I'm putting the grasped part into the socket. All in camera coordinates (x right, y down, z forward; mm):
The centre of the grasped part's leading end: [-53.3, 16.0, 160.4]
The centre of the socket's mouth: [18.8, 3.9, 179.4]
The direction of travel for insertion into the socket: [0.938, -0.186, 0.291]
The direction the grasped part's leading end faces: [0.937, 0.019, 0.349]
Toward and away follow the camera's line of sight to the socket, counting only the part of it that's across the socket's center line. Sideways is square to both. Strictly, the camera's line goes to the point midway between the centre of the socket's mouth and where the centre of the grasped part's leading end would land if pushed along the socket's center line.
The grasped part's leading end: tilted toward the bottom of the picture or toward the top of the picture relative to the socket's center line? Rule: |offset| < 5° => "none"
Down
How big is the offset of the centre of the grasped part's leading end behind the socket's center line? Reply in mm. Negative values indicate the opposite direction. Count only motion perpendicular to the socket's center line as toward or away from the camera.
3.0
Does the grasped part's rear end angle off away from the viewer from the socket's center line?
No
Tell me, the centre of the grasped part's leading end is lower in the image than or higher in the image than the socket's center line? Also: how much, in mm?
Higher, 2.2 mm
